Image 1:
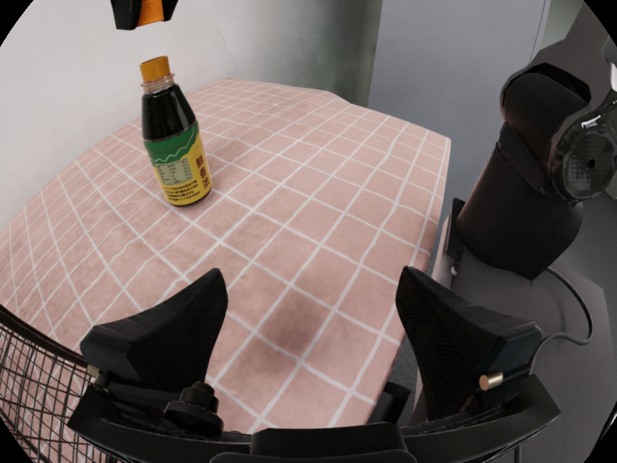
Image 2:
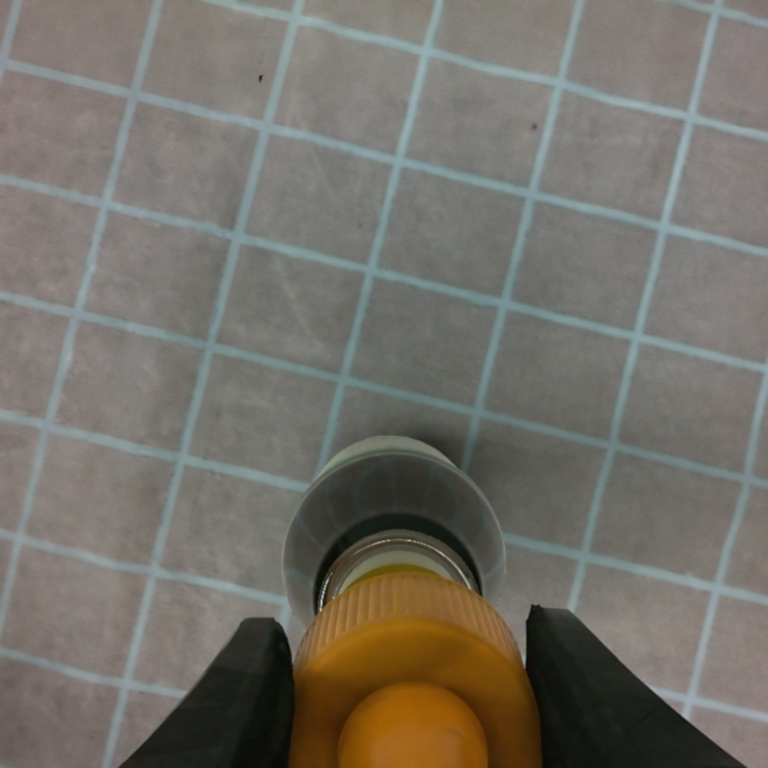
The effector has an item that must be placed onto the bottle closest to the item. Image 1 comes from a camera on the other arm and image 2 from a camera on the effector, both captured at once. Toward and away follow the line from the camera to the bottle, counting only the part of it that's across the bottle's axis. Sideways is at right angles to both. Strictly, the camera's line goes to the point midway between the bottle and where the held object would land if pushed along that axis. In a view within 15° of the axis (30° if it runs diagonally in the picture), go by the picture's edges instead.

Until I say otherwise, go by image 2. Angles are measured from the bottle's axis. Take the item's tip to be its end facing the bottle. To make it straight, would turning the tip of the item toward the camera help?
No

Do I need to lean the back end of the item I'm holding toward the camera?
Yes.

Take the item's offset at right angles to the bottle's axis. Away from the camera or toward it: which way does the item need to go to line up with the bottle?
away

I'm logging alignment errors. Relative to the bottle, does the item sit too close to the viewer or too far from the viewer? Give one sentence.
It sits too close to the viewer.

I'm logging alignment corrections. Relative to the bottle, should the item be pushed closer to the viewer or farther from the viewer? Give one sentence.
It should be pushed farther from the viewer.
